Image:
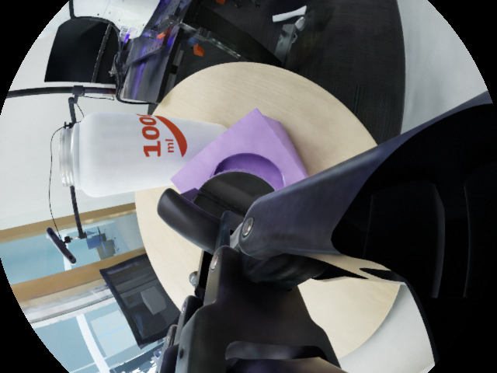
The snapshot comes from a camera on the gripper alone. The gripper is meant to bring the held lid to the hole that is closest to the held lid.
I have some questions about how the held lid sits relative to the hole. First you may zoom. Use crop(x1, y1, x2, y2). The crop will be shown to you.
crop(180, 120, 340, 280)
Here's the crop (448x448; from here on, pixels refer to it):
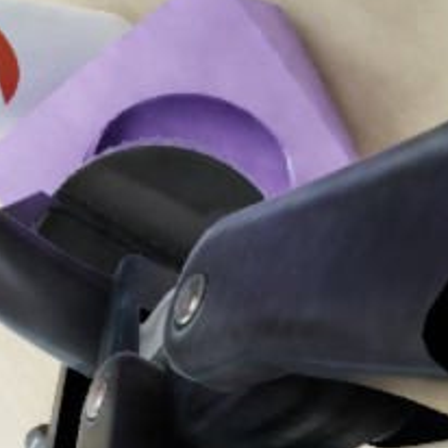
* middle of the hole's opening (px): x=185, y=206
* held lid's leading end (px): x=162, y=252
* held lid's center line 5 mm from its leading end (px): x=161, y=258
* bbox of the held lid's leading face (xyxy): [48, 135, 278, 352]
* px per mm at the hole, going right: 3.2
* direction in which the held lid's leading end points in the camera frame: [0.00, -0.21, 0.98]
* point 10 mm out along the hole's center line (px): x=183, y=217
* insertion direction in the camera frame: [0.05, -0.31, 0.95]
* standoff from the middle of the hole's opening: 13.6 mm
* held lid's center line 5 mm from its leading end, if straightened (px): x=160, y=260
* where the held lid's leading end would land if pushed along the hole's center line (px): x=166, y=233
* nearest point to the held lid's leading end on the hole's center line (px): x=182, y=222
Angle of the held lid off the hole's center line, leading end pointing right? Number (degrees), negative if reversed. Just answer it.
-2
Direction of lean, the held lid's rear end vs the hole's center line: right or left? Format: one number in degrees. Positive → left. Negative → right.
-2
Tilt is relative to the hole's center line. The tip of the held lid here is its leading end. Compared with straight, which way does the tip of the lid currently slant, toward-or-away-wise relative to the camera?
Away from the camera
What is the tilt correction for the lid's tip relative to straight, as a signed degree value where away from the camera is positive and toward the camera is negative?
-6°
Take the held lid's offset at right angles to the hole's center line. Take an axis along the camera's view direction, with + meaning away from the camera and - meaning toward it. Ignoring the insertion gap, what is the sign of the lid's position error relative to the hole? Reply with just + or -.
+
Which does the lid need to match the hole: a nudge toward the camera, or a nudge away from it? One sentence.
It needs a nudge toward the camera.
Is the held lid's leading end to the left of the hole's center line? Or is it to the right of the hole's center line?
left
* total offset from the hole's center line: 11.2 mm
